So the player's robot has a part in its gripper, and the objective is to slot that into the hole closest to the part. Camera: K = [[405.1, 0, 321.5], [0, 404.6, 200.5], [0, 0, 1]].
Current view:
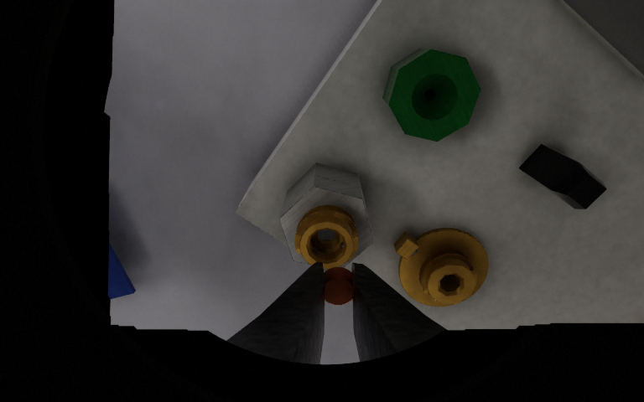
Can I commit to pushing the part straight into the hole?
No. Shift the part 3.9 mm left and 5.4 mm to the near side. Then guide it straight in.
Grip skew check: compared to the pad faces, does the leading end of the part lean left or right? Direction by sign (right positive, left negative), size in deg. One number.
0
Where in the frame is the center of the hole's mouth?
(326, 246)
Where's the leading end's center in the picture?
(337, 280)
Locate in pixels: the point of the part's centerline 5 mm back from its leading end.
(338, 288)
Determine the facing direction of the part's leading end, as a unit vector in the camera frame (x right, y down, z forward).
[0.01, -0.35, 0.94]
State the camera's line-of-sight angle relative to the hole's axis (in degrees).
28
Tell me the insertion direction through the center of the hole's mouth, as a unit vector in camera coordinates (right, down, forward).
[0.02, -0.37, 0.93]
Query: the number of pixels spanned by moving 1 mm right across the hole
2.7
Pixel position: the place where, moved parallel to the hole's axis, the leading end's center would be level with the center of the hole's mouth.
(337, 259)
